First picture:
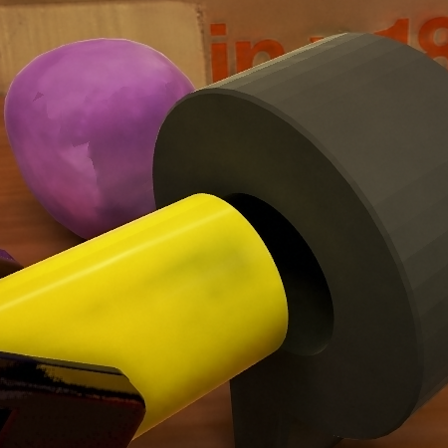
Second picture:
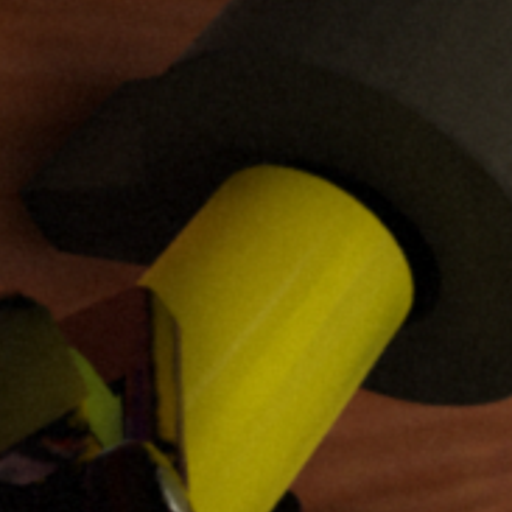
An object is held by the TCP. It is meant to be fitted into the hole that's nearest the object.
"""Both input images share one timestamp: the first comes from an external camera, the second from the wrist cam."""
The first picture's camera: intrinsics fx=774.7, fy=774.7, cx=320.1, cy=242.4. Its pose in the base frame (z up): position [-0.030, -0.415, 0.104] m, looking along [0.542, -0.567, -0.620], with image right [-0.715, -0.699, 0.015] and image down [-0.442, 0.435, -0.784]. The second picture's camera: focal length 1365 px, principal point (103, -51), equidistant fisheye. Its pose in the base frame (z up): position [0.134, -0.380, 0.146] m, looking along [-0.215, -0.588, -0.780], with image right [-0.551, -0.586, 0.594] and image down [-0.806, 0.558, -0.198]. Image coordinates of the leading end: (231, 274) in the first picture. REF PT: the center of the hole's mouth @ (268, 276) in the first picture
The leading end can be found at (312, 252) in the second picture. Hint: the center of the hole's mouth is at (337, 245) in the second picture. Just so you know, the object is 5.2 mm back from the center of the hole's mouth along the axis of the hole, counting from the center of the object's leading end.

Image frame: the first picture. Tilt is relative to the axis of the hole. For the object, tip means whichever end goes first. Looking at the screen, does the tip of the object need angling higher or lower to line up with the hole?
Higher
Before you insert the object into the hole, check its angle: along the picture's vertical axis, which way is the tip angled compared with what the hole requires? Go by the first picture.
Down
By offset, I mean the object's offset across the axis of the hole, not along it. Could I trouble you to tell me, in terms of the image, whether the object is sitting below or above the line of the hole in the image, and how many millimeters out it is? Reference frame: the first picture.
Above, 4 mm
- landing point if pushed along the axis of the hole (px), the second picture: (332, 226)
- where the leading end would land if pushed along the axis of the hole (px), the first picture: (253, 261)
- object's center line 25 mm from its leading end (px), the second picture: (209, 386)
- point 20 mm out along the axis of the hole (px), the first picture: (174, 335)
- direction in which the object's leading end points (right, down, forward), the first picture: [0.72, -0.39, 0.57]
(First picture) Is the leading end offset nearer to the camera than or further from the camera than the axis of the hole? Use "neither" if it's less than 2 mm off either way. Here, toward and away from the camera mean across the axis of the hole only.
neither
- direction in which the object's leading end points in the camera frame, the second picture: [0.58, -0.52, 0.63]
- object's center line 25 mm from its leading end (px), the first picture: (100, 342)
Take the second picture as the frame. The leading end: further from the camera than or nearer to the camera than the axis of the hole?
nearer
